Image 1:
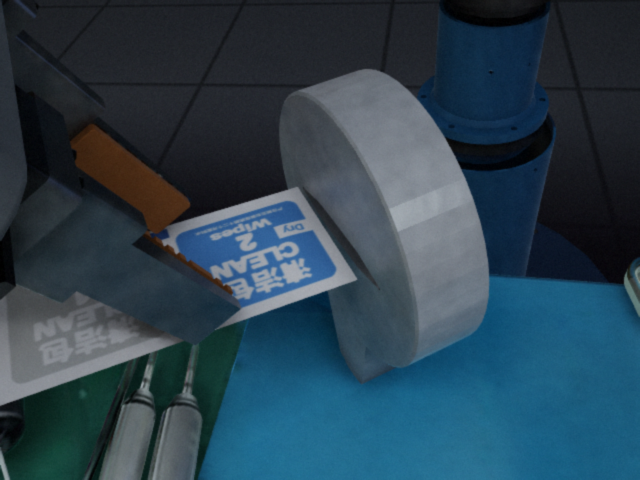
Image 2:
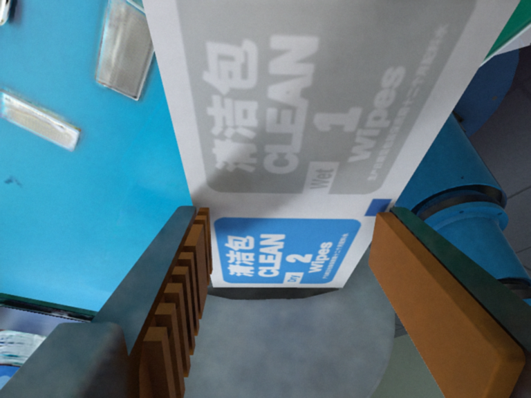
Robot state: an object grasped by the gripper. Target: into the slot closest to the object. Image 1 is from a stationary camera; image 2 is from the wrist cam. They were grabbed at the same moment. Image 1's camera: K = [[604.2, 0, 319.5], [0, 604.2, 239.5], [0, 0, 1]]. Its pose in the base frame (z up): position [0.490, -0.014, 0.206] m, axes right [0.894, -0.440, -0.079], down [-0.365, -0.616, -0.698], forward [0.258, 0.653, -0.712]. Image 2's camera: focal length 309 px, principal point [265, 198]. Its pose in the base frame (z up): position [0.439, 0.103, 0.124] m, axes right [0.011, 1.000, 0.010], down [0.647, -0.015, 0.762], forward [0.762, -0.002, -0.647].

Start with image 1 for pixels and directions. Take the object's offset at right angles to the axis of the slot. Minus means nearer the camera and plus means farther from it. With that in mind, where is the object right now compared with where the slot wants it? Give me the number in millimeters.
+2.4 mm
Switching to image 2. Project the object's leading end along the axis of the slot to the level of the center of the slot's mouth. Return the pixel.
[278, 290]
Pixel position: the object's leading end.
[278, 287]
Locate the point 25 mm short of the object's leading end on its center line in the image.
[284, 253]
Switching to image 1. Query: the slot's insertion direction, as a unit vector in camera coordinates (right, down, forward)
[0.89, -0.37, 0.26]
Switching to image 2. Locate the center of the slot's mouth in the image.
[267, 290]
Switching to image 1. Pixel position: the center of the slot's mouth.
[338, 234]
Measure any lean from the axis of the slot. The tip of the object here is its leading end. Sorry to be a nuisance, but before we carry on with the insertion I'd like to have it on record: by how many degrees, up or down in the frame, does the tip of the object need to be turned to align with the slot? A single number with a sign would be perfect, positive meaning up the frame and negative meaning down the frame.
+3.9°
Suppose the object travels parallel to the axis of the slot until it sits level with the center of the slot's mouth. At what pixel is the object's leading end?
[332, 226]
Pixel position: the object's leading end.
[325, 229]
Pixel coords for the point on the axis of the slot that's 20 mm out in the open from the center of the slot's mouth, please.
[277, 259]
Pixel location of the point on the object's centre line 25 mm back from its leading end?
[246, 254]
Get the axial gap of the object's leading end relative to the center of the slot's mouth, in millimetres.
2.5
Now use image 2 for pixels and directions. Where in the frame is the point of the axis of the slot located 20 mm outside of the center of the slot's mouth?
[267, 262]
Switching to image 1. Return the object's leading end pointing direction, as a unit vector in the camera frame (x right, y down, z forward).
[0.92, -0.30, 0.26]
